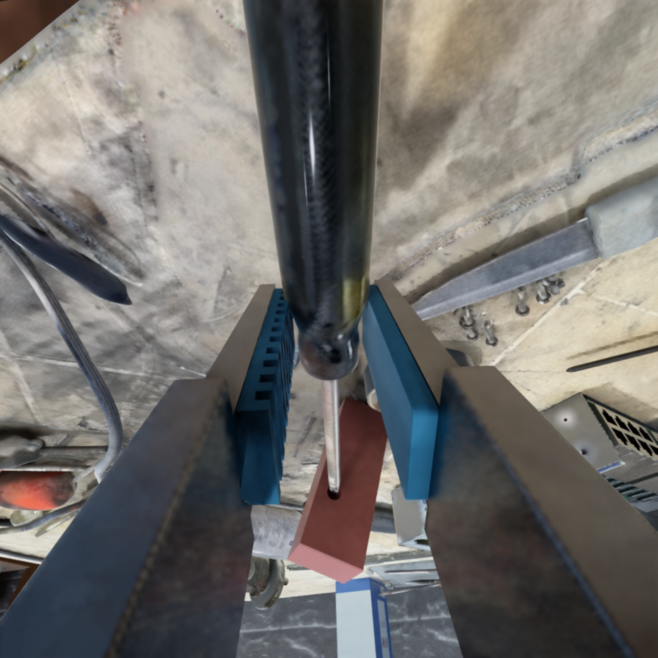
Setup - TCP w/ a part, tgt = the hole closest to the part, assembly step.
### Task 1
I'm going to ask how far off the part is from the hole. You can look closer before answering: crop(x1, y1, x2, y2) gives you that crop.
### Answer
crop(290, 430, 390, 530)
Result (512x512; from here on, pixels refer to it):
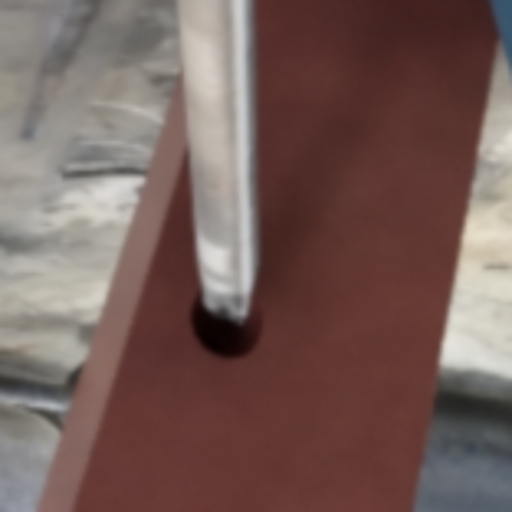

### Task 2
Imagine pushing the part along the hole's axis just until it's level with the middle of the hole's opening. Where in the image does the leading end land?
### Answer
[224, 321]

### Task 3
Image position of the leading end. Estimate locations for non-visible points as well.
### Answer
[231, 313]

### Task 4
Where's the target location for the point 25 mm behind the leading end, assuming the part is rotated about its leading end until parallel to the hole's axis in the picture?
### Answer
[314, 204]

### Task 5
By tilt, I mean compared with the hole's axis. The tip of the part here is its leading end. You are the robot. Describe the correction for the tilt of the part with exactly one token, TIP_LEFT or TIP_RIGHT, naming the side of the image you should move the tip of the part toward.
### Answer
TIP_LEFT

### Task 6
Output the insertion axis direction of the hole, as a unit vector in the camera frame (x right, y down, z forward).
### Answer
[-0.27, 0.67, 0.69]

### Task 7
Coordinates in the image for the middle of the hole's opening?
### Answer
[227, 319]

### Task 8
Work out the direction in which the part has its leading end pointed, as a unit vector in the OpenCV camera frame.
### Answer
[0.03, 0.69, 0.72]
